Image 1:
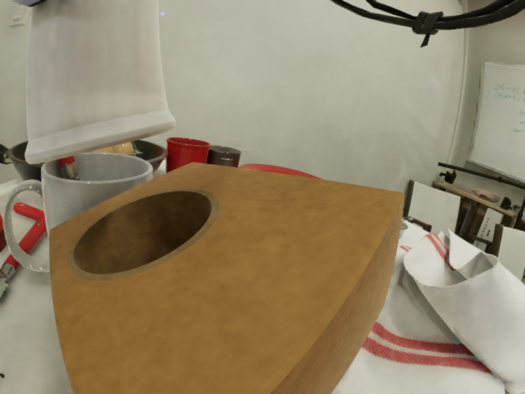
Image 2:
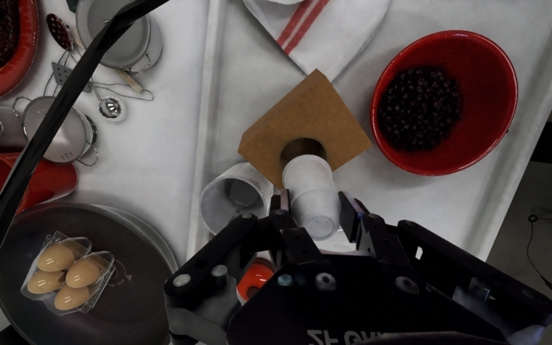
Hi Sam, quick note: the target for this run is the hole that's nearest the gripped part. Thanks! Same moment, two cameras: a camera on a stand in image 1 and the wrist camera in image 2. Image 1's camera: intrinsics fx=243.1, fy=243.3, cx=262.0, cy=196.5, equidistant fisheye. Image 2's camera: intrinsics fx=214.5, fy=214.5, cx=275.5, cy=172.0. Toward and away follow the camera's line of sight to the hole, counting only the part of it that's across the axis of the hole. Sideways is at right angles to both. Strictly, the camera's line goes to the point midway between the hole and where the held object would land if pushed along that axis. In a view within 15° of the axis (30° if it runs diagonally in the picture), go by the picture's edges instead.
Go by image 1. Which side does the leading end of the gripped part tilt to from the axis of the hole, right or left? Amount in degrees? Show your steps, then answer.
Leading end at [100, 141]
30 mm back along its center line: [92, 41]
If it were straight, that would be at [81, 45]
The difference has a component of 11.9 px right
At about 3.34 px/mm, that's 11.9 / 3.34 = 3.6 mm
Its rear end leans asin(3.6 / 30) = 7° that way, so its leading end points left
Answer: 7° left
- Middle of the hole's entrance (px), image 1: [139, 223]
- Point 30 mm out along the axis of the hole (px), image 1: [108, 132]
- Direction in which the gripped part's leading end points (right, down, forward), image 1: [0.04, 0.92, 0.38]
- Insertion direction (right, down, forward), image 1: [0.15, 0.90, 0.41]
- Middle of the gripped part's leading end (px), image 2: [306, 177]
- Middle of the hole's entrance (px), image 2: [303, 159]
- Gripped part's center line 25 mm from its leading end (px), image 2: [310, 190]
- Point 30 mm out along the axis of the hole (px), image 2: [306, 175]
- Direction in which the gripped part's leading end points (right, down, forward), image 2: [0.02, -0.44, 0.90]
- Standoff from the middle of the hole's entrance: 28.5 mm
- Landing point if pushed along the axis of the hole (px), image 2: [303, 161]
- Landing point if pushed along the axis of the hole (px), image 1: [130, 226]
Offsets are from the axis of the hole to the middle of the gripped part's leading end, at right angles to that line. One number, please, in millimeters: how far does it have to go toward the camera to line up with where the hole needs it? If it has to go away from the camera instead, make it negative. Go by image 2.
+3.1 mm
